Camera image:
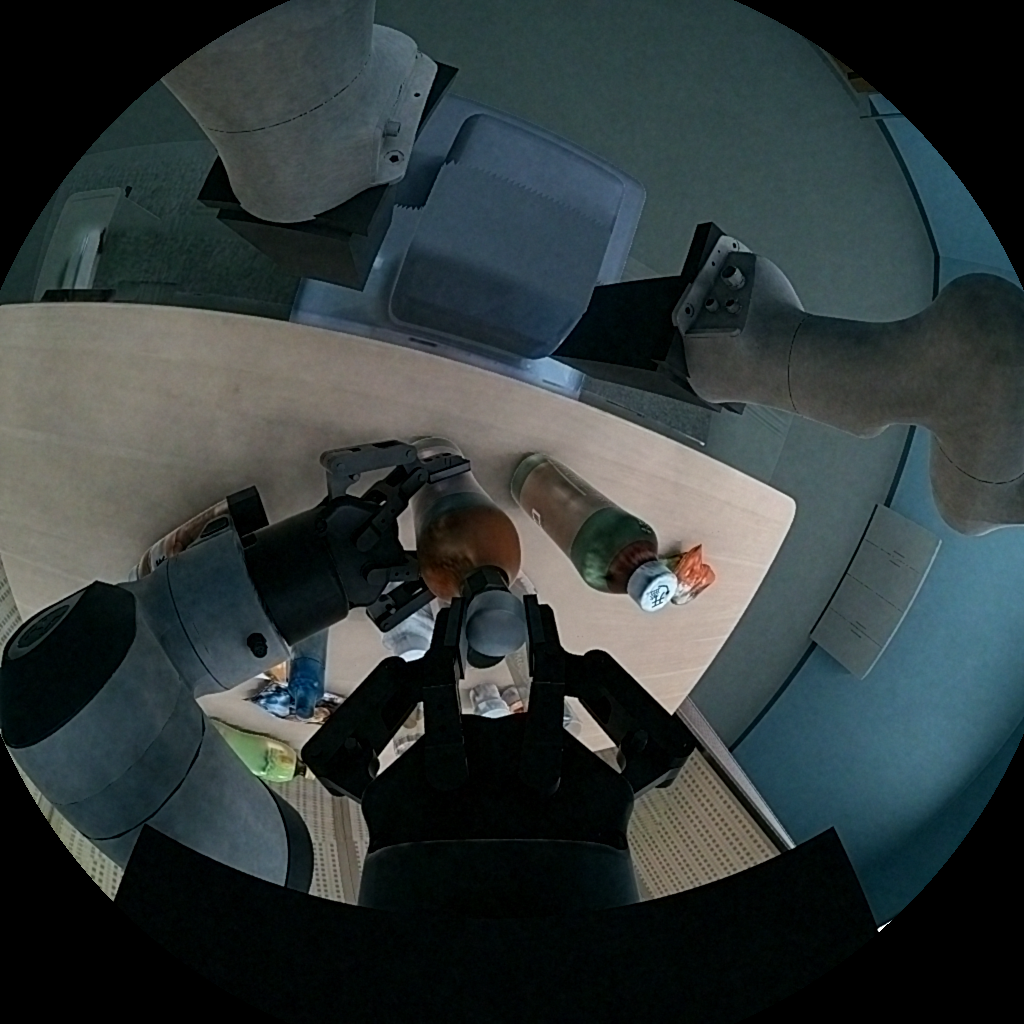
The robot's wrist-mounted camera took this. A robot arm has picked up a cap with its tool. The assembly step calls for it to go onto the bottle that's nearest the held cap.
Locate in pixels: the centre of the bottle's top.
(490, 602)
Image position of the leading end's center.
(496, 613)
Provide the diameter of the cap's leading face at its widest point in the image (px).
58
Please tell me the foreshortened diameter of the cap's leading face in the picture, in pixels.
45
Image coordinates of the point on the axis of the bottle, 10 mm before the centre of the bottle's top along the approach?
(496, 614)
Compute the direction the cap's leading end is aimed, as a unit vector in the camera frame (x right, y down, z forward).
[-0.04, -0.39, 0.92]
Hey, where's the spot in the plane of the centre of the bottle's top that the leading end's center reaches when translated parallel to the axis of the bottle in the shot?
(494, 608)
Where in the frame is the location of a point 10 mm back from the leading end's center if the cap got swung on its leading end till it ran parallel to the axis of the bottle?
(502, 625)
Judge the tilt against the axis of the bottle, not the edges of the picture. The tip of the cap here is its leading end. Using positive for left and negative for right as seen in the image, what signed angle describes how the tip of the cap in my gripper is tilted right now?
-15°
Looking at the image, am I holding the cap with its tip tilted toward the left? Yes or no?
No
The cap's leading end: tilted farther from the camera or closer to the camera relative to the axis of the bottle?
farther
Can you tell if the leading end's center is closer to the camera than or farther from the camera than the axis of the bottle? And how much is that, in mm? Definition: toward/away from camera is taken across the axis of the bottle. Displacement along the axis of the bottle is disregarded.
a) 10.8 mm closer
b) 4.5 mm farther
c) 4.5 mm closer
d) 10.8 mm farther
b
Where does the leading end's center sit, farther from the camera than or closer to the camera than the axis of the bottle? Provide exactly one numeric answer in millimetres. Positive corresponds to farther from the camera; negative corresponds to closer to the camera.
4.5
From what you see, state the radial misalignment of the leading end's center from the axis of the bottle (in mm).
4.5
